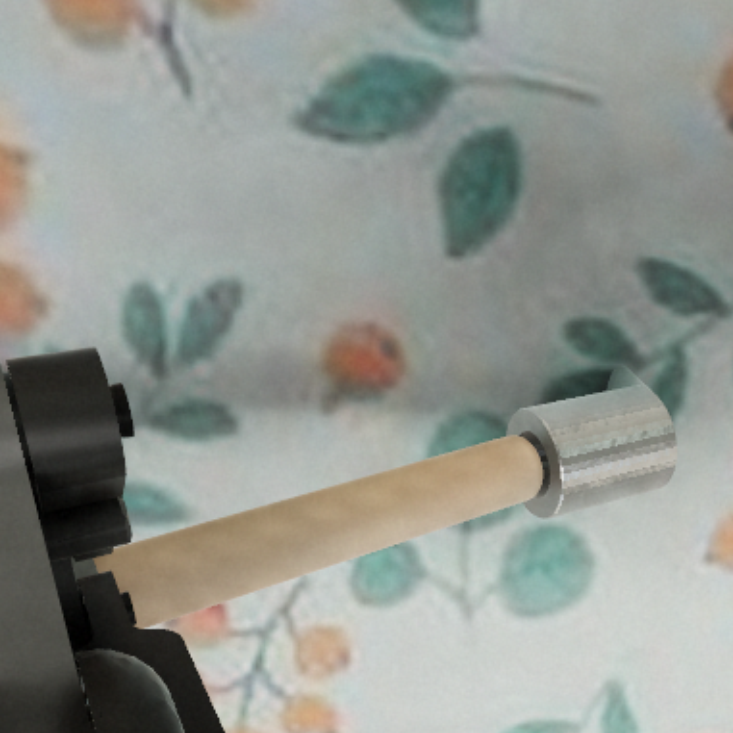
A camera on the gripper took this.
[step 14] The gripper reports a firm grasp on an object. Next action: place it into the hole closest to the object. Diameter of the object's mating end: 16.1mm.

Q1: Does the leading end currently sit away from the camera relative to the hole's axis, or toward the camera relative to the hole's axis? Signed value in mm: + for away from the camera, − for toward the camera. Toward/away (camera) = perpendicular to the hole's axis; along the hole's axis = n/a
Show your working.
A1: Leading end at x=532, y=463, hole at x=532, y=464
Gap along the axis ≈ 2.1 mm
Pushed straight in, it lands at x=539, y=462
Its miss has a component of 7.4 px toward the camera
Scale that way ≈ 1.89 px/mm
Offset = 7.4 / 1.89 = 3.9 mm
=> -3.9
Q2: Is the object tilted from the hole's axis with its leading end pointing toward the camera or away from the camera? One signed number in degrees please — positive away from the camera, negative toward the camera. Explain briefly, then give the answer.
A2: If it were straight, the object would be seen about 63° from end-on
It's seen about 56° from end-on
Its tail end leans 63 - 56 = 7° toward the camera, so its leading end points away from the camera
=> +7
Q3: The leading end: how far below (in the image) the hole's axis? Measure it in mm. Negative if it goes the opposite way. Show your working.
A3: Leading end at x=532, y=463, hole at x=532, y=464
Gap along the axis ≈ 2.1 mm
Pushed straight in, it lands at x=539, y=462
Its miss has a component of 0.8 px up in the image
Scale that way ≈ 4.07 px/mm
Offset = 0.8 / 4.07 = 0.2 mm
=> -0.2
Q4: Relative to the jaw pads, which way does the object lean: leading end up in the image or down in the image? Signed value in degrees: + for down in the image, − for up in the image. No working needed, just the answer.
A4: 0
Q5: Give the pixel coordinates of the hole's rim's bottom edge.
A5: x=540, y=497
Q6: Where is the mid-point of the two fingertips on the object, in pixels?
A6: x=34, y=626
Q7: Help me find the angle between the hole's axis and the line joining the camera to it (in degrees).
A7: 63°
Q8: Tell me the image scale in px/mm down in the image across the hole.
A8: 4.0
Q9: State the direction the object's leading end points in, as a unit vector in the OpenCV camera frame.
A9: [0.78, -0.25, 0.57]
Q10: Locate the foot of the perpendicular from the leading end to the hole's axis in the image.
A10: x=525, y=466
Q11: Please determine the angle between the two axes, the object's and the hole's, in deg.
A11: 7°
